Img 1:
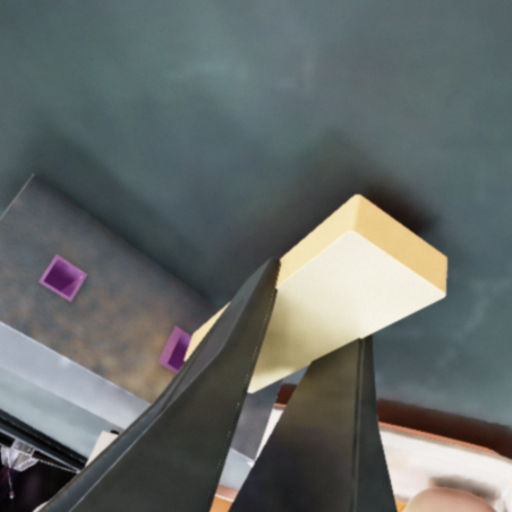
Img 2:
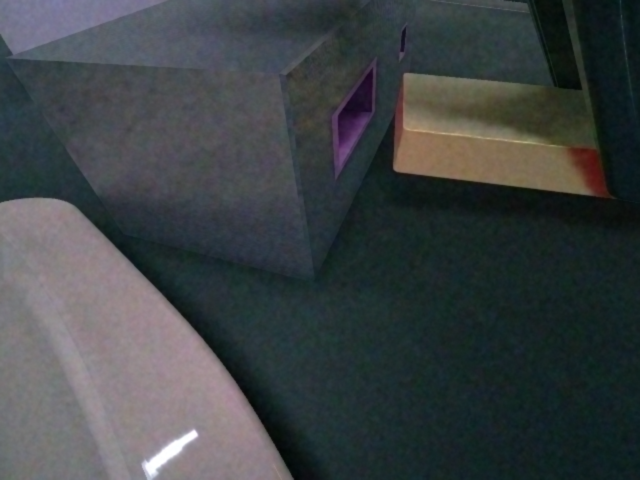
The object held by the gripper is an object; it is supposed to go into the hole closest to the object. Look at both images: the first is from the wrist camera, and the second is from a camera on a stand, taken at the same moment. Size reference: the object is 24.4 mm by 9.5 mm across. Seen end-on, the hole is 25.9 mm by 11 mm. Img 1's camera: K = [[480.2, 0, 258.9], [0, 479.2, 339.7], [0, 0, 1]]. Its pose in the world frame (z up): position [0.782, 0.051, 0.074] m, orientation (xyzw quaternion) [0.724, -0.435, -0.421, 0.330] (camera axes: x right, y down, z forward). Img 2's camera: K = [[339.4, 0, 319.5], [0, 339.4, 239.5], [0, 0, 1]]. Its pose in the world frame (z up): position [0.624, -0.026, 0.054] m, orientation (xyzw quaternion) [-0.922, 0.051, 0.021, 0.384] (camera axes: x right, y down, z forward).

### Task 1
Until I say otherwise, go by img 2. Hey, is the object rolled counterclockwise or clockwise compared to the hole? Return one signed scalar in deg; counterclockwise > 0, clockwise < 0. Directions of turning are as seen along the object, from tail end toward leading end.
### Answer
2

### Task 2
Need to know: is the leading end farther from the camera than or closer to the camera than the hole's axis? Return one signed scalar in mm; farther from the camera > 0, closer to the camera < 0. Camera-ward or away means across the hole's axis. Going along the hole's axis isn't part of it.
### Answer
0.2

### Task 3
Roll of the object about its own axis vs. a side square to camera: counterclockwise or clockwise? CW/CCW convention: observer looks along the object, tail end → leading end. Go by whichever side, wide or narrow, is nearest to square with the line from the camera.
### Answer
counterclockwise

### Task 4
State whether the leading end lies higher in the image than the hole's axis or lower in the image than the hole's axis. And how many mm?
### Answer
0.3 mm lower

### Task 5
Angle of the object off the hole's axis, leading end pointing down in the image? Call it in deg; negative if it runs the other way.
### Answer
-1

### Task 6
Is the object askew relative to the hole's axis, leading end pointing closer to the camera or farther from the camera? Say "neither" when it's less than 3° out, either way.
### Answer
closer

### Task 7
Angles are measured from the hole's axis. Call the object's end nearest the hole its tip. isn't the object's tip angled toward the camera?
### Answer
yes
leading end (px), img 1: (222, 364)
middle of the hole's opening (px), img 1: (206, 368)
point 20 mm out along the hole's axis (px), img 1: (243, 361)
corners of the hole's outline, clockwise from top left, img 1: (181, 333), (240, 372), (229, 401), (167, 363)
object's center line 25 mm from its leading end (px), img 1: (263, 336)
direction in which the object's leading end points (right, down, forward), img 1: [-0.51, 0.34, 0.79]
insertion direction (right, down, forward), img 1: [-0.63, 0.15, 0.76]
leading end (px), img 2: (398, 119)
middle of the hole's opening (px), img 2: (357, 113)
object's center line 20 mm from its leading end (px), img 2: (496, 129)
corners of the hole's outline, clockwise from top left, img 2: (373, 66), (371, 112), (339, 167), (337, 116)
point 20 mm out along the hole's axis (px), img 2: (453, 122)
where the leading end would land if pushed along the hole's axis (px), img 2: (357, 115)
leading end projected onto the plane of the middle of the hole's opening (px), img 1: (206, 367)
